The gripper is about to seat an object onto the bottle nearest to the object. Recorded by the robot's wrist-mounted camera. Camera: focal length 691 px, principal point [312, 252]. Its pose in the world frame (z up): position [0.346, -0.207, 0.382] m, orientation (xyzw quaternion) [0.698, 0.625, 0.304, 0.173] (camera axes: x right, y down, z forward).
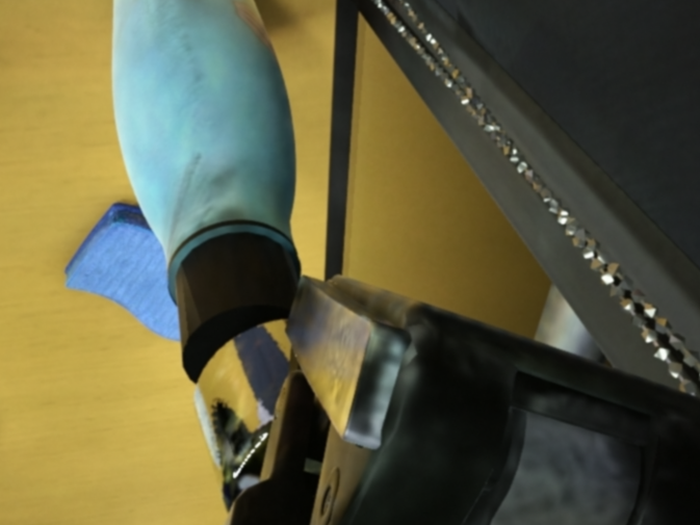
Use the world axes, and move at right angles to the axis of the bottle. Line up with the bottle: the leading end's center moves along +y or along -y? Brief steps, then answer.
Move right ≈ -4.3 mm, along [-0.05, 1.00, 0.00]
Move to the far side ≈ 0.5 mm, along [1.00, 0.05, 0.00]
y: -4.3 × 1.0 + 0.5 × 0.05 = -4.3 mm
=> -y

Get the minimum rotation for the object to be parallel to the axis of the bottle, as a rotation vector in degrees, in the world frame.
[9, 9, 0]

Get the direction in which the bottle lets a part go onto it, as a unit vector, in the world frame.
[0.00, 0.00, -1.00]

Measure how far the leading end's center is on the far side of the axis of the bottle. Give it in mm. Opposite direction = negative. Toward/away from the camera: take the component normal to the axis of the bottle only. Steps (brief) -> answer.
Leading end at [274, 387], bottle at [250, 354]
Gap along the axis ≈ 12.4 mm
Pushed straight on, it lands at [266, 349]
Its miss has a component of 1.3 px to the near side
Scale that way ≈ 2.71 px/mm
Offset = 1.3 / 2.71 = 0.5 mm
=> -0.5

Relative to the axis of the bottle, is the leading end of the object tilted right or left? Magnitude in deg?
Left, 9 degrees

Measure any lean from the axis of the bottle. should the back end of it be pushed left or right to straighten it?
left

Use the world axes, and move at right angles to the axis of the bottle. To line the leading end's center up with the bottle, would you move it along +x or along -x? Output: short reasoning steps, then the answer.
Move right ≈ -4.3 mm, along [-0.05, 1.00, 0.00]
Move to the far side ≈ 0.5 mm, along [1.00, 0.05, 0.00]
x: -4.3 × -0.05 + 0.5 × 1.0 = 0.7 mm
=> +x

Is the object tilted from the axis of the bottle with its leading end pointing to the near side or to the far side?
Far side

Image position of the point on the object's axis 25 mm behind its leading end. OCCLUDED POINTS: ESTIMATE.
[311, 463]

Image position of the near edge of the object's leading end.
[260, 323]

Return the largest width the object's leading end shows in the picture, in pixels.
166 px

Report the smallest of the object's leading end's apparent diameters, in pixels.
120 px

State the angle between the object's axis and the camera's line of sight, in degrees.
44 degrees

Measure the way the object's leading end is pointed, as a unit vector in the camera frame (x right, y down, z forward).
[-0.35, -0.47, 0.81]
